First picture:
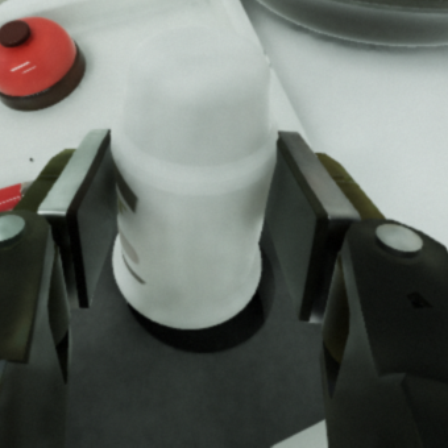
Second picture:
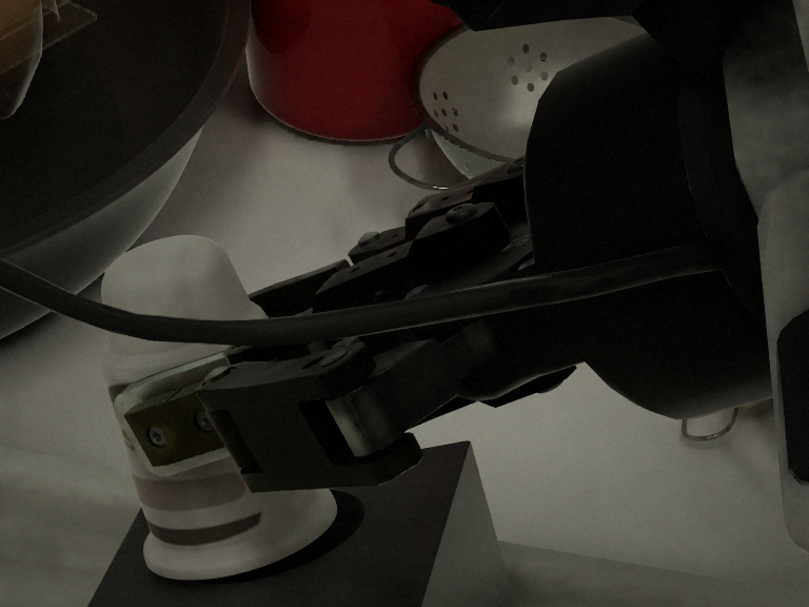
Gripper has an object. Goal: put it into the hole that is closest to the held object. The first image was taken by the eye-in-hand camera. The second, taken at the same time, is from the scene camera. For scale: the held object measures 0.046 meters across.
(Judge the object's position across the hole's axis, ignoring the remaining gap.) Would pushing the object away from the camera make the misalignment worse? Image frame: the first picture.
Yes

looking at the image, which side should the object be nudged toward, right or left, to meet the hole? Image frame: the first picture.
right

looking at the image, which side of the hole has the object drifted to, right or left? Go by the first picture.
left
